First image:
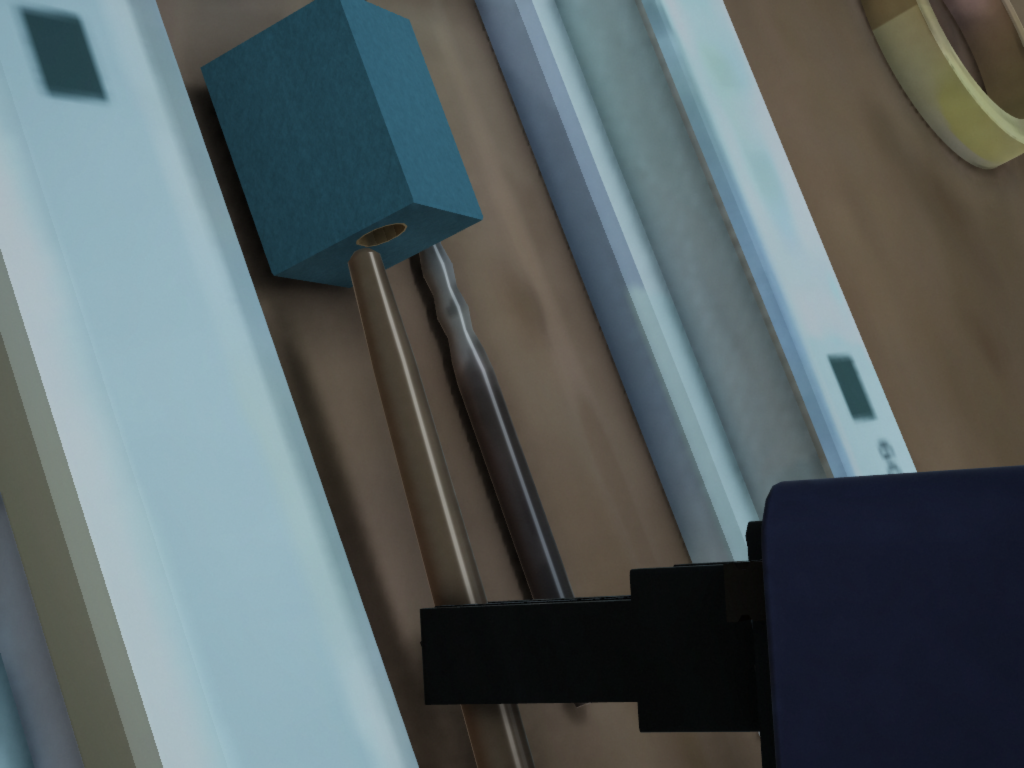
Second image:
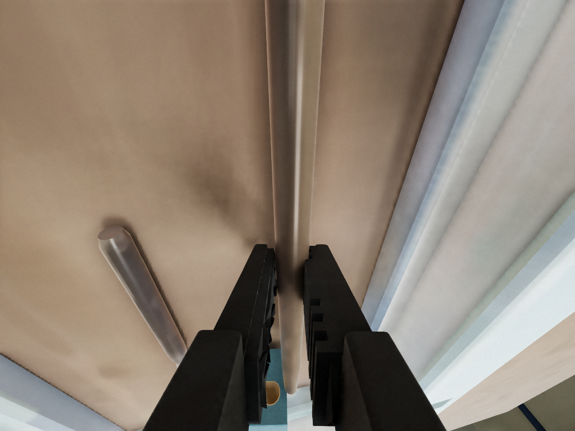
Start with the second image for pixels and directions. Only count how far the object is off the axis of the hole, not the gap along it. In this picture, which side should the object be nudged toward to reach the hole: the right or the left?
It should be nudged toward the left.
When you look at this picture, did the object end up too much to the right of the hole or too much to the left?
right
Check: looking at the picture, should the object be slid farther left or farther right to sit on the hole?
Farther left
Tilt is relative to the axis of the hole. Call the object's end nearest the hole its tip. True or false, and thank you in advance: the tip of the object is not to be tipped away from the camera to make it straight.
False
